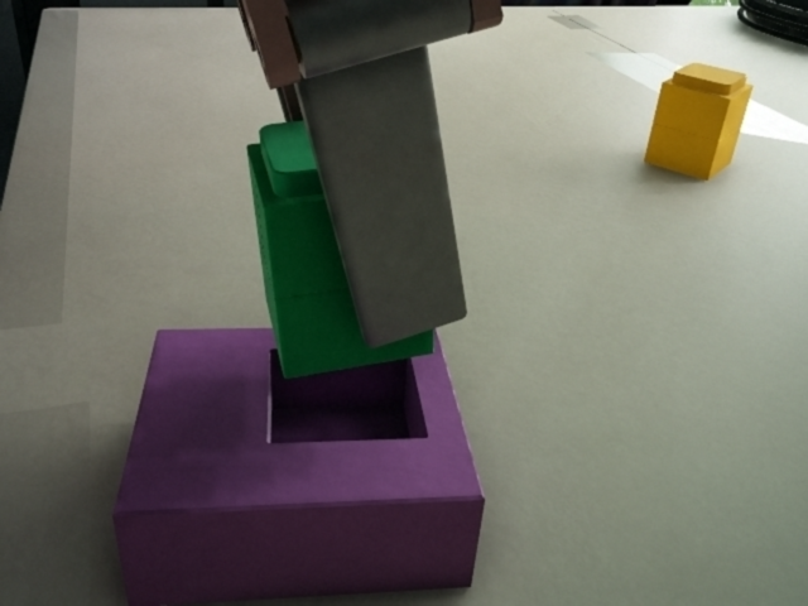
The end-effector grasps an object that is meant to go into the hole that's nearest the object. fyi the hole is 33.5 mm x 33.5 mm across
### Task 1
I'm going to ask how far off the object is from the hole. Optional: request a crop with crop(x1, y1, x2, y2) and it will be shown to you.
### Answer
crop(160, 220, 490, 550)
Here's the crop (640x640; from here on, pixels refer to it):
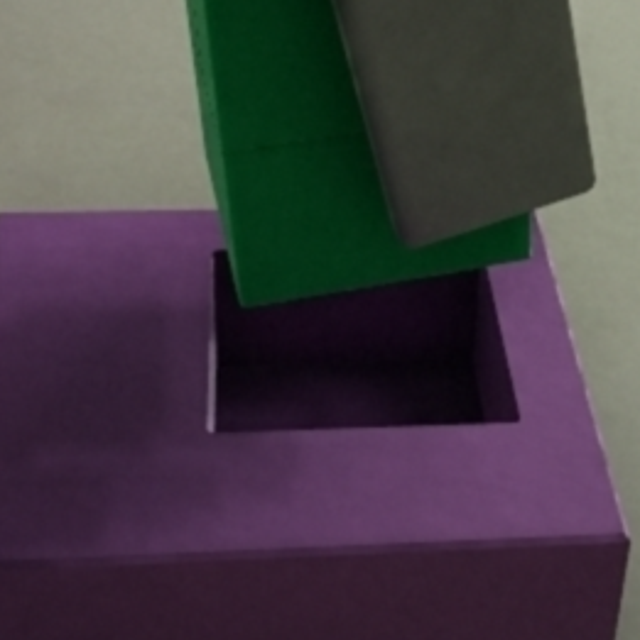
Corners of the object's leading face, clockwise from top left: (205, 154), (460, 116), (533, 259), (240, 309)
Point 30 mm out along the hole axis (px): (363, 106)

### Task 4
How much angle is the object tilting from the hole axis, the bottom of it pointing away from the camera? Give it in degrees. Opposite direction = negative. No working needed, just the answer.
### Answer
0

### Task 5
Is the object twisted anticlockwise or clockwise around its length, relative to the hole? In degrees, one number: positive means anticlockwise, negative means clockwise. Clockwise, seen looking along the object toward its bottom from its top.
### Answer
+8

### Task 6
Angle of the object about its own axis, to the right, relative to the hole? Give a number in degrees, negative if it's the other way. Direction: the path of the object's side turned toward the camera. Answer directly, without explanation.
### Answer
+8
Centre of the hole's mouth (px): (356, 330)
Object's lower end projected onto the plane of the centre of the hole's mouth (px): (357, 297)

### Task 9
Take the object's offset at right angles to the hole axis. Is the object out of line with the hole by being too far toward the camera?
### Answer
No

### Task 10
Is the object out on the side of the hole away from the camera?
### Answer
Yes

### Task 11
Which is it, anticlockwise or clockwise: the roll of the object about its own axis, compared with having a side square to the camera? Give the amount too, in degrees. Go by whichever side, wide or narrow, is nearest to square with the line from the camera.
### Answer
9 degrees anticlockwise

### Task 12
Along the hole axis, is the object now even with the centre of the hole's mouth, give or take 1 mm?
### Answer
No
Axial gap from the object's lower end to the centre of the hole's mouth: 13 mm
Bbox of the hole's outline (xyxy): [206, 245, 521, 433]
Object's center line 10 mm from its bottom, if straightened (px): (362, 129)
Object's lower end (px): (360, 204)

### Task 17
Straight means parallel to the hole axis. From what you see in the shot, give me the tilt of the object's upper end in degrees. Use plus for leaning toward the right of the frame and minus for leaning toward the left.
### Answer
-5°

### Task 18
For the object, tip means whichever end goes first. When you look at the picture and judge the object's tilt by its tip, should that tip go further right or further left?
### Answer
The tip should go further left.
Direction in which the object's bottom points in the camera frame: [0.02, 0.84, 0.54]
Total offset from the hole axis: 6 mm
